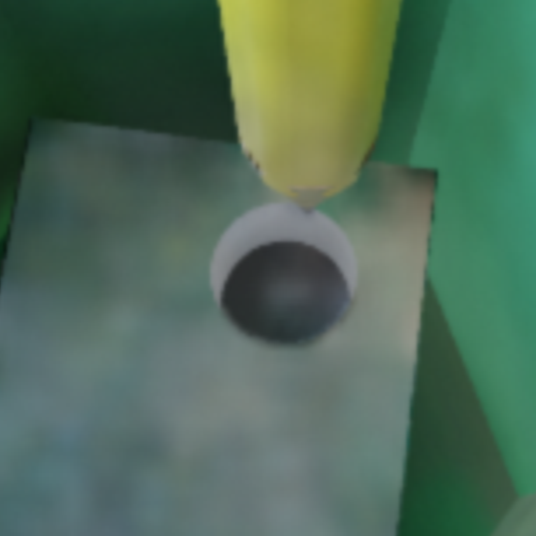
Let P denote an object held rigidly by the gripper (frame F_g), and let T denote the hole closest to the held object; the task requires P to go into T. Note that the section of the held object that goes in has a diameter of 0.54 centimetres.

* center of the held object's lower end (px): (307, 209)
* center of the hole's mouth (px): (284, 272)
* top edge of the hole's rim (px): (287, 202)
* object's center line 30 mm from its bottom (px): (310, 31)
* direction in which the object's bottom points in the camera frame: [-0.13, 0.27, 0.95]
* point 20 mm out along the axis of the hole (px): (280, 195)
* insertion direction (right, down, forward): [-0.14, 0.25, 0.96]
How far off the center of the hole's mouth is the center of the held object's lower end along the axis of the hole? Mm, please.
Unclear from nearly end-on: roughly 0 to 8 mm. A look from the side would help.
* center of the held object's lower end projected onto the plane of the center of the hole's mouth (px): (307, 217)
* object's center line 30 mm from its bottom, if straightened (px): (313, 41)
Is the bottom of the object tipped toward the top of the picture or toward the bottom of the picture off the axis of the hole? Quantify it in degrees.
down, 0.9°
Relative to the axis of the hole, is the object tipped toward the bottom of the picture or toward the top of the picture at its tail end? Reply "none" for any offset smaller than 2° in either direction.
none
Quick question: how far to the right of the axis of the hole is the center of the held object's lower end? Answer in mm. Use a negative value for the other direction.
1.4
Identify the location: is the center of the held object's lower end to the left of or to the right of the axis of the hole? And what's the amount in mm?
right, 1.4 mm
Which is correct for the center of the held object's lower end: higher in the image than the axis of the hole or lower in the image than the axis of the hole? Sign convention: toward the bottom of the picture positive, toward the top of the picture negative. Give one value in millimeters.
-3.8
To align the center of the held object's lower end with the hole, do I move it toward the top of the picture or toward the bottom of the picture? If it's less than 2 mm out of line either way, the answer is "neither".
down
